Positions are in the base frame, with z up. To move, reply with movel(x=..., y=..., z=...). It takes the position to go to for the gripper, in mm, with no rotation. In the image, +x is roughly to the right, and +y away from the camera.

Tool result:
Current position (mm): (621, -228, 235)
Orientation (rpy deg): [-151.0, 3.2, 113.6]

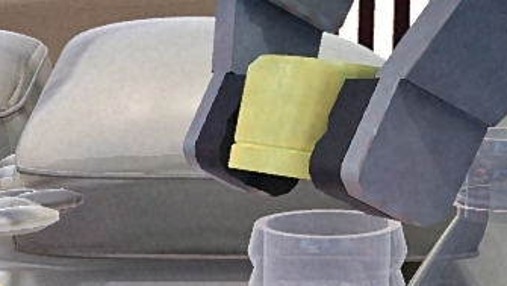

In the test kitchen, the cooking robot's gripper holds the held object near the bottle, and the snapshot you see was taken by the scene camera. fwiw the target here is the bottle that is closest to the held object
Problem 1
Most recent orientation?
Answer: [-151.0, 3.2, 113.6]
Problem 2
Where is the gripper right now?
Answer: (621, -228, 235)
